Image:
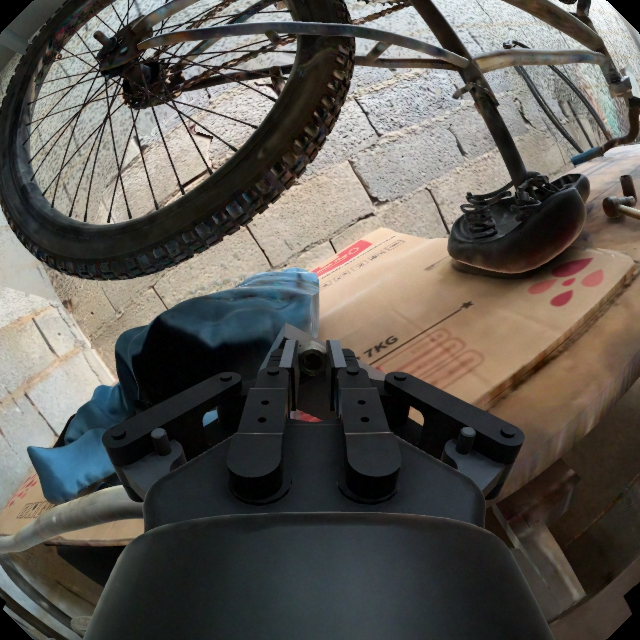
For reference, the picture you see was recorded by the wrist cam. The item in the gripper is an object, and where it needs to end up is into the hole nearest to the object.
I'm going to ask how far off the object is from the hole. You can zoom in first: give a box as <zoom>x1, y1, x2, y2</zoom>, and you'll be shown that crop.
<zoom>240, 290, 370, 420</zoom>
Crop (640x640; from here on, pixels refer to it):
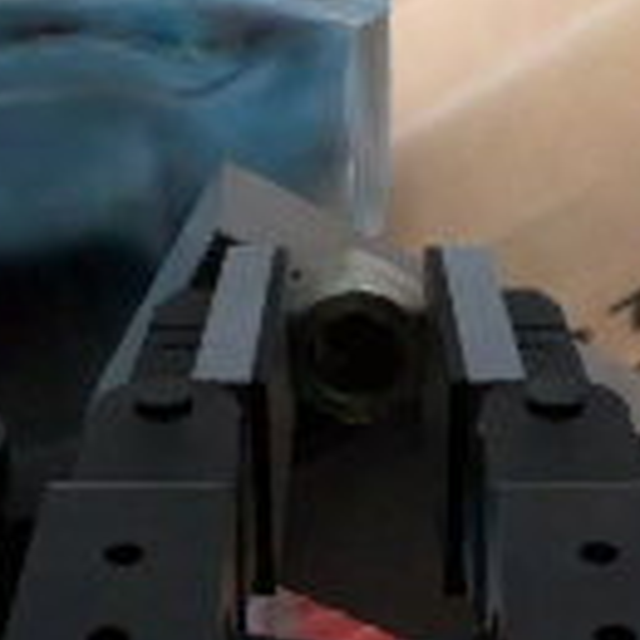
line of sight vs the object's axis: 22 degrees
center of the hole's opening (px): [287, 398]
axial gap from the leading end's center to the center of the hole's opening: 0.3 cm
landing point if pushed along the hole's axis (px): [353, 306]
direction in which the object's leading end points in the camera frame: [-0.03, -0.26, 0.96]
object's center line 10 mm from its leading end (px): [355, 352]
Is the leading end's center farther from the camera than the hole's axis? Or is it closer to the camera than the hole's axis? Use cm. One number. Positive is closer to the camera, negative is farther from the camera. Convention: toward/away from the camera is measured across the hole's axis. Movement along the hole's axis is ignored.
1.1
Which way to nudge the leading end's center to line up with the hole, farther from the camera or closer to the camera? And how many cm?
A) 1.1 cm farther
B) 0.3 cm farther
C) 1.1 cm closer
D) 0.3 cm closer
A
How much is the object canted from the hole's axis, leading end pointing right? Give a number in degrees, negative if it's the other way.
3
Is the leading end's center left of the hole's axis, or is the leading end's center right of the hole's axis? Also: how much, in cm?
right, 0.9 cm
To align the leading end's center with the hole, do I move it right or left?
left
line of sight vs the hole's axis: 26 degrees
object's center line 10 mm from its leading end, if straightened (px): [360, 353]
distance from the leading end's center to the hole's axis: 1.4 cm
